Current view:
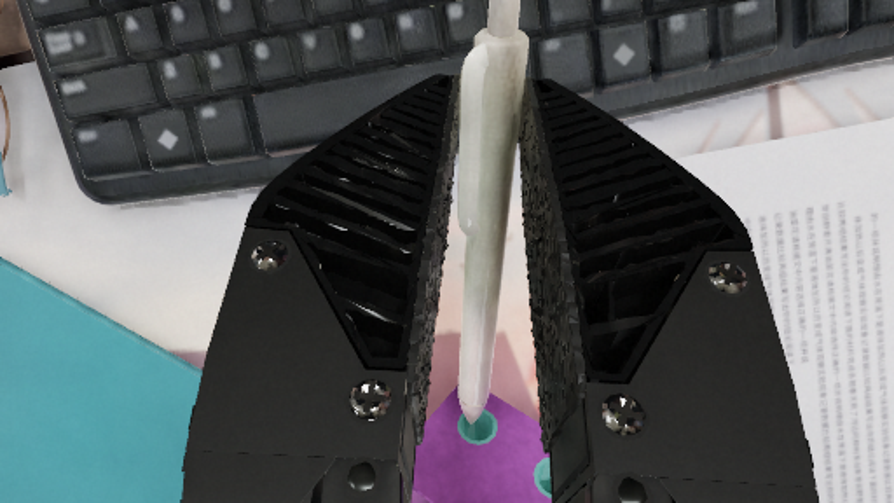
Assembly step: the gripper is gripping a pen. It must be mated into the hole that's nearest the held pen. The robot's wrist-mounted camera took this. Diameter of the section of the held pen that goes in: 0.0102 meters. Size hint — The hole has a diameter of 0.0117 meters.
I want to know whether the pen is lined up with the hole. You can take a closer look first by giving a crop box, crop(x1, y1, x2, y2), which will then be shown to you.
crop(400, 310, 580, 490)
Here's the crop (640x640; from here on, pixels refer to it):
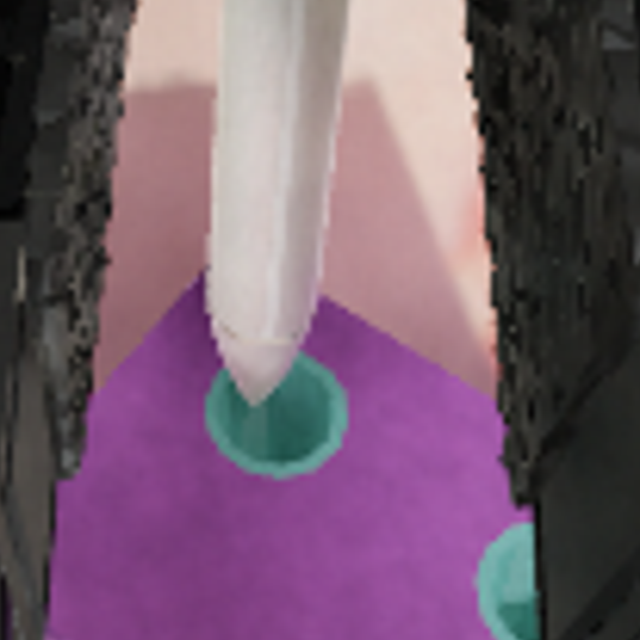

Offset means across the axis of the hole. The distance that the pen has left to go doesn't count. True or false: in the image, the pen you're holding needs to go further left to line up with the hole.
False

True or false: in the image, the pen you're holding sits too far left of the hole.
True

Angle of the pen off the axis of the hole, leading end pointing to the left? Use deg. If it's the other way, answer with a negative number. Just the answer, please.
1

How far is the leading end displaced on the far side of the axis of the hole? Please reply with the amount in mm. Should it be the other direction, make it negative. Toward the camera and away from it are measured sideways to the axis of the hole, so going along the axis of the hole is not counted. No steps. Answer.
-1
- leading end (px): x=254, y=398
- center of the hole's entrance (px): x=276, y=410
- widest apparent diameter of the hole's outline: 116 px
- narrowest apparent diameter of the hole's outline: 103 px
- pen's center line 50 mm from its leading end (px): x=278, y=69
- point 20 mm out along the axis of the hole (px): x=284, y=299
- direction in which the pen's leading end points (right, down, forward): [-0.01, 0.75, 0.66]
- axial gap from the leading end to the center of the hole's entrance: 3 mm
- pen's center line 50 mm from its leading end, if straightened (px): x=271, y=76
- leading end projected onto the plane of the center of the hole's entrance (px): x=253, y=414
